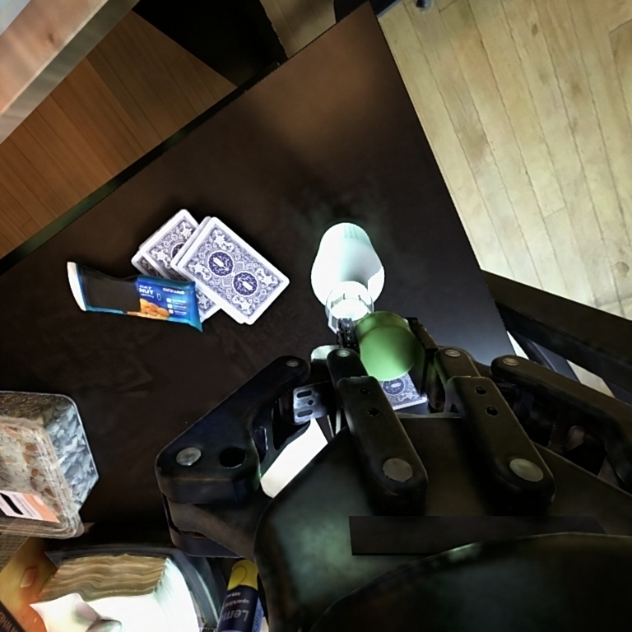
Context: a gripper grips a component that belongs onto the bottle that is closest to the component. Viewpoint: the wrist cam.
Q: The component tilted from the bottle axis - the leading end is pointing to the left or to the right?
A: left
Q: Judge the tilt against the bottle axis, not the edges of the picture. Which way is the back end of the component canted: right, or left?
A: It's canted right.
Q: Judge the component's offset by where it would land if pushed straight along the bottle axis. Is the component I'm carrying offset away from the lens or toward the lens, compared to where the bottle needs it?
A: It's offset away from the lens.
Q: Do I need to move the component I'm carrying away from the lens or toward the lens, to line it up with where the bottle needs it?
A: I need to move it toward the lens.
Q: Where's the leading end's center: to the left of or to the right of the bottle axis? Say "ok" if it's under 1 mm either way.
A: right
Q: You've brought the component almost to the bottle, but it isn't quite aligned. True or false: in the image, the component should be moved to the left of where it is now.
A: True
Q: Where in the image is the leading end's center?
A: [380, 338]
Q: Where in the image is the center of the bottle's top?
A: [350, 319]
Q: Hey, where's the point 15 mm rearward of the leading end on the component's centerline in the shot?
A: [386, 353]
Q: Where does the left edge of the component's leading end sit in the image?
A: [350, 343]
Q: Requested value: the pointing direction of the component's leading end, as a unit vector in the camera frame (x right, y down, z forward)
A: [0.00, -0.37, 0.93]
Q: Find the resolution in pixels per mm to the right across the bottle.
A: 2.0
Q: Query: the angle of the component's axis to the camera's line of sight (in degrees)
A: 27.2°
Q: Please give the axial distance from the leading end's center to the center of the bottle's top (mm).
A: 12 mm
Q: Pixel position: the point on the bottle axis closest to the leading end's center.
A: [350, 329]
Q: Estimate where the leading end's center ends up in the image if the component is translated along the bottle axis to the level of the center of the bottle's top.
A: [377, 327]
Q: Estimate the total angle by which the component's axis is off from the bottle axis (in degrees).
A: 4.3°
